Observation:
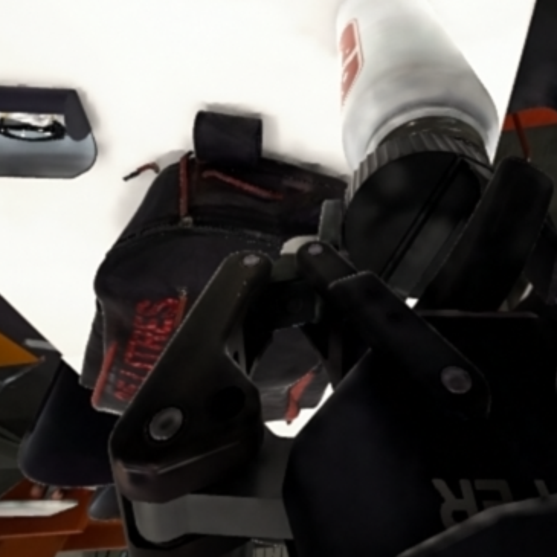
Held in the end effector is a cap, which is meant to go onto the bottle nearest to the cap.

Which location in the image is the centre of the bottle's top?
(433, 181)

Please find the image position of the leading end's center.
(420, 203)

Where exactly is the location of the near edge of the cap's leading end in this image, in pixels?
(398, 135)

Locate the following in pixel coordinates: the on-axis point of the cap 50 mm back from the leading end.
(445, 277)

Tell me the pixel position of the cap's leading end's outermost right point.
(494, 182)

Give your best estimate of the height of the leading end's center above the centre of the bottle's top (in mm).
19 mm

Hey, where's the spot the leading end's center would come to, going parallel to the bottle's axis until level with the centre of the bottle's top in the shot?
(412, 174)

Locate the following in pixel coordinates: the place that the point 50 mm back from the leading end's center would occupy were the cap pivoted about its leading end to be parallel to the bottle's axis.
(446, 307)

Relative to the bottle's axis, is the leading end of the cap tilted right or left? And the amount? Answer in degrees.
left, 3.2°

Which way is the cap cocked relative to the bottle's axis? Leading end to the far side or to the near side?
far side

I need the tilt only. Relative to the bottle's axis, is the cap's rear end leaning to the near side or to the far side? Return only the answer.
near side

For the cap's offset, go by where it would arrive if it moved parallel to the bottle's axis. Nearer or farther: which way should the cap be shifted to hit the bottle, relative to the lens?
Farther

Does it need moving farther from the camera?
Yes.

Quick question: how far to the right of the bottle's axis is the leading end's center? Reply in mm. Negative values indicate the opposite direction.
-9

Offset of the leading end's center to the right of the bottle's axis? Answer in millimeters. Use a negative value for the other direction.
-9
